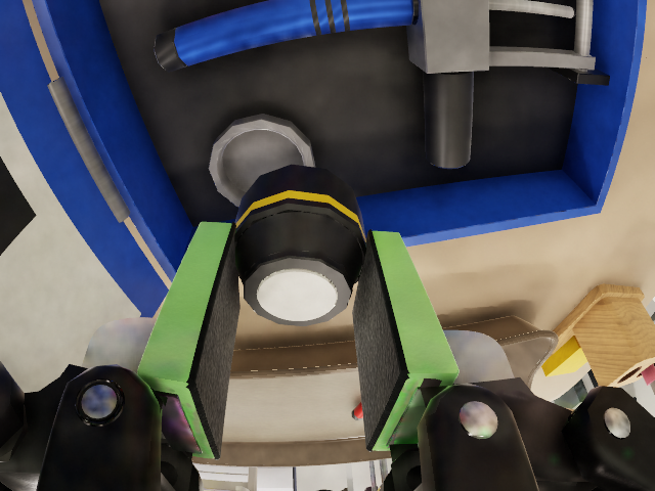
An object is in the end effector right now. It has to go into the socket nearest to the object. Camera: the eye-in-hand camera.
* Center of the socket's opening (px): (261,169)
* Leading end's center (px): (300,215)
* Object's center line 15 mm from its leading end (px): (298,260)
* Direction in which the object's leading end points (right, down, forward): [-0.04, -0.67, 0.74]
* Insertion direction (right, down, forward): [-0.06, -0.67, 0.74]
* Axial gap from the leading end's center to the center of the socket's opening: 42.8 mm
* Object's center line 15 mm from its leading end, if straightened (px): (300,260)
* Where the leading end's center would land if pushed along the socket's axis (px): (301,140)
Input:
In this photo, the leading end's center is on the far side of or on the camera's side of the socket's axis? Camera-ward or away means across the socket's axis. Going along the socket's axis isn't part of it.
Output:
Camera's side
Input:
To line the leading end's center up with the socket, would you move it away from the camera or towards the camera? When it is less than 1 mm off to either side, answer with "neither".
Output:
Away
